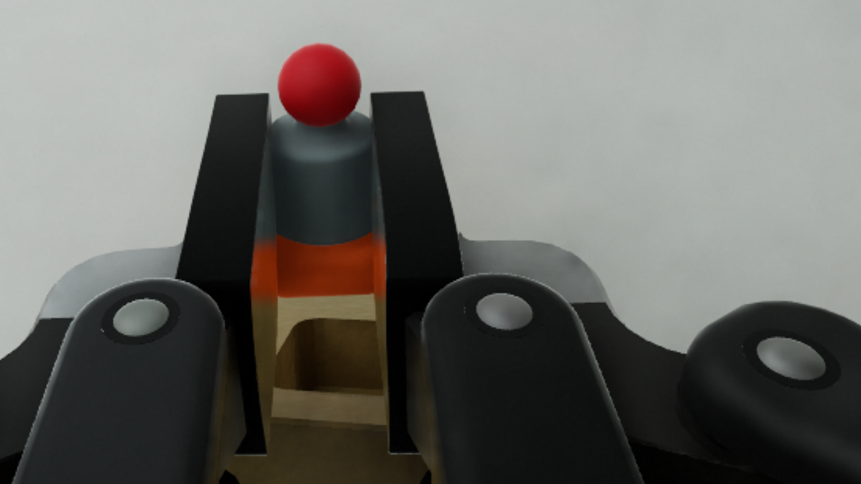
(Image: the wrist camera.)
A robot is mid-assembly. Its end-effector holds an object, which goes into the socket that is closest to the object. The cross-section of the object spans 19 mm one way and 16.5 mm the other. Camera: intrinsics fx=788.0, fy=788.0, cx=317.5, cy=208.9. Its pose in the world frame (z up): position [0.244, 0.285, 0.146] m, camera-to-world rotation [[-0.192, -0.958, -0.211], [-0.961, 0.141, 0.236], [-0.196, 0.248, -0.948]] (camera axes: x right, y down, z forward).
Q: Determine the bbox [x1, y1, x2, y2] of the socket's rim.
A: [257, 316, 437, 399]
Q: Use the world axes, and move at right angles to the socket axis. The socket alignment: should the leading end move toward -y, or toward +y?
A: -y
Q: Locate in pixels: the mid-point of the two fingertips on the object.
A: (322, 171)
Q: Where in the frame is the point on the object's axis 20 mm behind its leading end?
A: (320, 130)
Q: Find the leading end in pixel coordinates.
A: (326, 260)
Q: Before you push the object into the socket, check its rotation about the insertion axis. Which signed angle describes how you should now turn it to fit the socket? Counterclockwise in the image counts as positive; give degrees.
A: -12°
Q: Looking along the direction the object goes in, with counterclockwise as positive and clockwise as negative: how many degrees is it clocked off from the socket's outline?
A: 12°
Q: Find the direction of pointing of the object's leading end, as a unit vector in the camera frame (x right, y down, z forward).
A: [0.04, 0.83, 0.55]
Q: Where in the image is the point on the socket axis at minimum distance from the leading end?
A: (352, 253)
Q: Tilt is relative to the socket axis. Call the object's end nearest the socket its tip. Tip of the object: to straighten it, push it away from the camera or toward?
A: Toward
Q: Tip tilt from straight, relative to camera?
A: 19° away from the camera.
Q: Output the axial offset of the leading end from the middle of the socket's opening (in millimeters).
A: 15.1
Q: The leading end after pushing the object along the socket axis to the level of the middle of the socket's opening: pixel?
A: (329, 362)
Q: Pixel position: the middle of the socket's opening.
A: (354, 352)
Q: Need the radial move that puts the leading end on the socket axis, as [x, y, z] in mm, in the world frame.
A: [-0.5, -3.1, -3.6]
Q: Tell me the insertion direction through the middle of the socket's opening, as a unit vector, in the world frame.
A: [-0.99, 0.16, 0.00]
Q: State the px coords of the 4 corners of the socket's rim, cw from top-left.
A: (299, 316), (437, 323), (426, 399), (257, 387)
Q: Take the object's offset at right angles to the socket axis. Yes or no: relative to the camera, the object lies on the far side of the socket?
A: No
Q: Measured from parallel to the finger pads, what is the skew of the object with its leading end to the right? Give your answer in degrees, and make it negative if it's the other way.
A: 0
